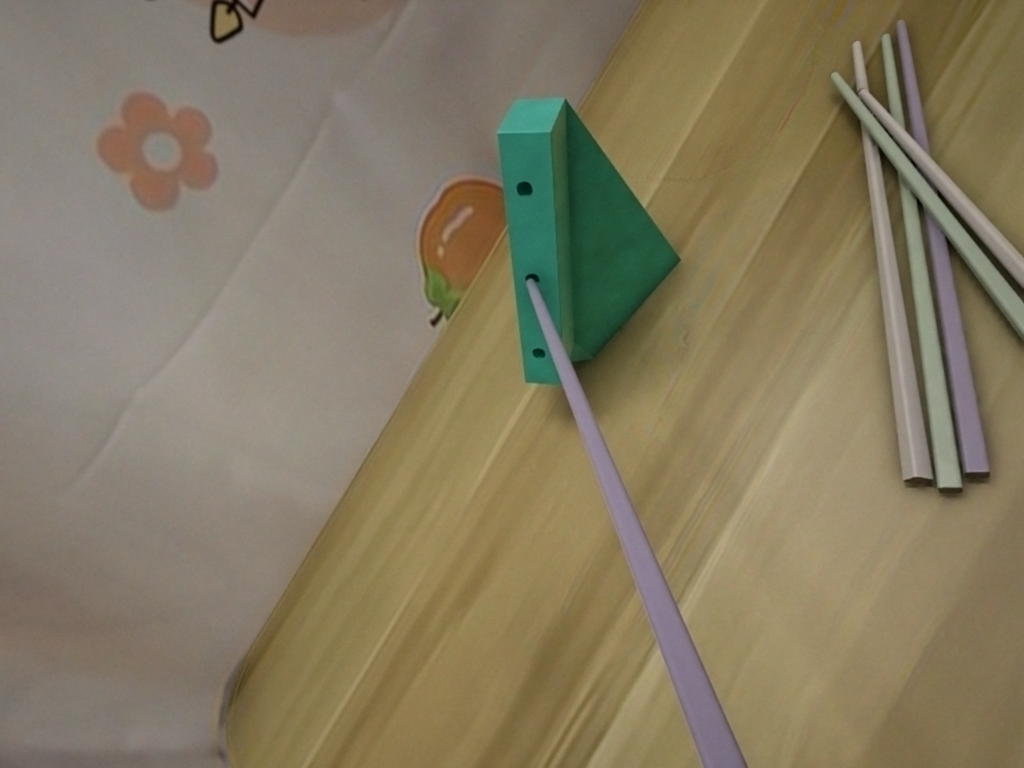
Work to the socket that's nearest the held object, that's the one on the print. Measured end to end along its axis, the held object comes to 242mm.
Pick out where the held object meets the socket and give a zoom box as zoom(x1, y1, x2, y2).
zoom(460, 250, 560, 350)
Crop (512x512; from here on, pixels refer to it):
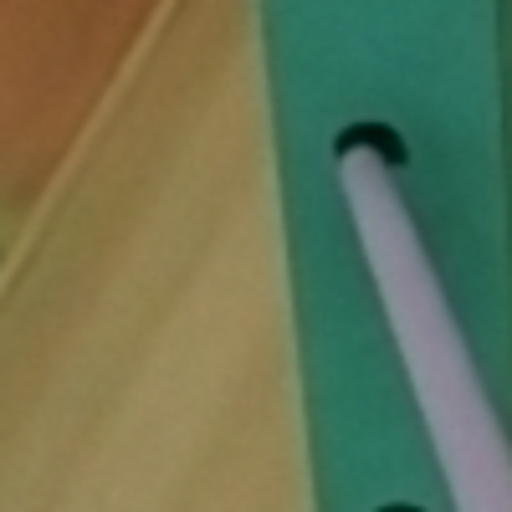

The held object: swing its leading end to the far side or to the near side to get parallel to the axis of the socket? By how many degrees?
13.9° to the near side

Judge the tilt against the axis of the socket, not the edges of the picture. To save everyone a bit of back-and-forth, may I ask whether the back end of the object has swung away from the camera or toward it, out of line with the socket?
Toward

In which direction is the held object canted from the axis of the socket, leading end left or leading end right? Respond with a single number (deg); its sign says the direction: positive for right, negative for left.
-17.1

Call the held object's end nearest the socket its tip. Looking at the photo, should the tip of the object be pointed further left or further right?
It should be pointed further right.
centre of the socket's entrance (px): x=371, y=153
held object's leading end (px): x=360, y=165
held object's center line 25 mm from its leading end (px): x=413, y=297
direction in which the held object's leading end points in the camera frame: [-0.14, -0.56, 0.82]
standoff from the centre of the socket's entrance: 2.1 mm
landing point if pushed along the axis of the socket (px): x=364, y=151
